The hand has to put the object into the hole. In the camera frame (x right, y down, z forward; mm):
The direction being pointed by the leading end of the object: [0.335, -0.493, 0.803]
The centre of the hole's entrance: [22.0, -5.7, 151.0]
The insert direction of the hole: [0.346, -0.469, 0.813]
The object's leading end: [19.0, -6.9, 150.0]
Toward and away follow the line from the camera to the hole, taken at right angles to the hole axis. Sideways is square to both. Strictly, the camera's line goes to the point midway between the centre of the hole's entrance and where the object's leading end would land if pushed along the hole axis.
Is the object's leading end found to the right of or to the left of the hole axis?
Left

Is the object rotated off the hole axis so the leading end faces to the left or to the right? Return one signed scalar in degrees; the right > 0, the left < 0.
-1

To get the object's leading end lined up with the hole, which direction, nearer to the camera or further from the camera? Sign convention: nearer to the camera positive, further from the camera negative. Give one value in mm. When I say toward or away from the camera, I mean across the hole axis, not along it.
-1

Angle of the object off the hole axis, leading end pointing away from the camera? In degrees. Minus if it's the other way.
-1
